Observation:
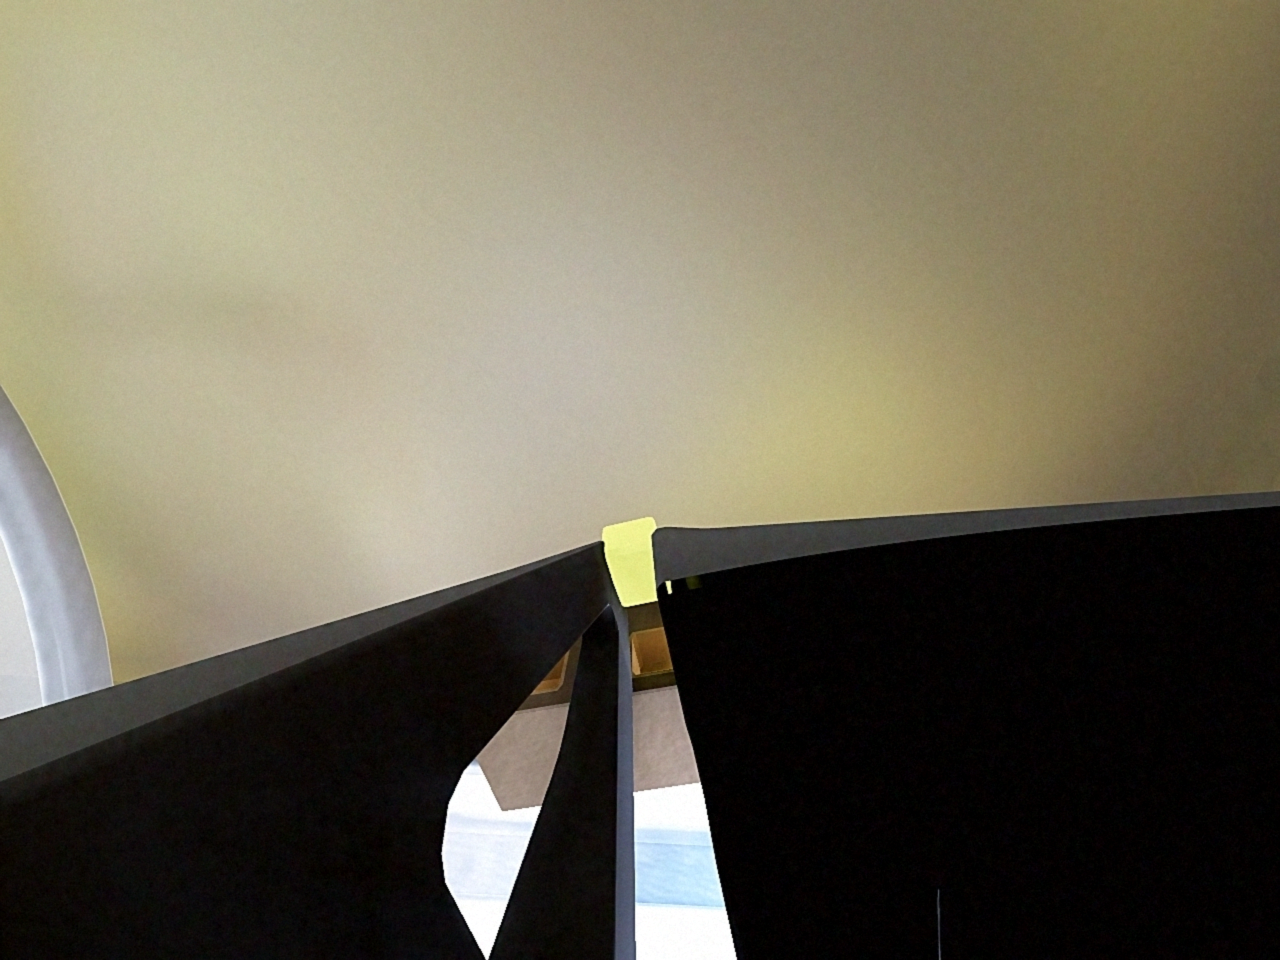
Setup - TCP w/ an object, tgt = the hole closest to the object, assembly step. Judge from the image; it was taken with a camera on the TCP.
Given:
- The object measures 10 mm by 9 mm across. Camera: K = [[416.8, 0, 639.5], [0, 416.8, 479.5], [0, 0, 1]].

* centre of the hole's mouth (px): (661, 648)
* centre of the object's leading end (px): (646, 588)
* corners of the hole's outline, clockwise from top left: (632, 634), (687, 625), (694, 665), (631, 675)
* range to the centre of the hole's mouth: 8.8 cm
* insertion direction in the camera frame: [0.20, 0.92, 0.35]
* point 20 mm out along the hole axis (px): (641, 562)
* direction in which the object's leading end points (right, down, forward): [0.26, 0.83, 0.50]
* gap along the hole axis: 11 mm
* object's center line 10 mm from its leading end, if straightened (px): (636, 544)
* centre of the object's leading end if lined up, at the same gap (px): (650, 601)
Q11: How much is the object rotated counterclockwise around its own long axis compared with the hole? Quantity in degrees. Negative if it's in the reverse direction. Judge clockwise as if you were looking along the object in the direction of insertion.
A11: -2
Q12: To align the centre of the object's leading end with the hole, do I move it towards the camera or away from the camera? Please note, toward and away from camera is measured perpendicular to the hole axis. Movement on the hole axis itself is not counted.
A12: towards
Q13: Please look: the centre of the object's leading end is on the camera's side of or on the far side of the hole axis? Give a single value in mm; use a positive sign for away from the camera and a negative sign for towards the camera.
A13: 4
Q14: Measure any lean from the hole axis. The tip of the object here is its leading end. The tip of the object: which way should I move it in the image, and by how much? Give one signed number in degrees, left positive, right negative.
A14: 5°
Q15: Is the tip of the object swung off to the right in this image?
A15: Yes.
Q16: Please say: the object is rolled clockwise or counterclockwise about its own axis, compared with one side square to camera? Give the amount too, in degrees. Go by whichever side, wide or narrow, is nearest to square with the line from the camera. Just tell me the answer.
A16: 13° clockwise
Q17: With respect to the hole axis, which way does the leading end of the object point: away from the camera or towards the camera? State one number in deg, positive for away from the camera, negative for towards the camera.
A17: 9
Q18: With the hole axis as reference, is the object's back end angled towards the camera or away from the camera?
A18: towards
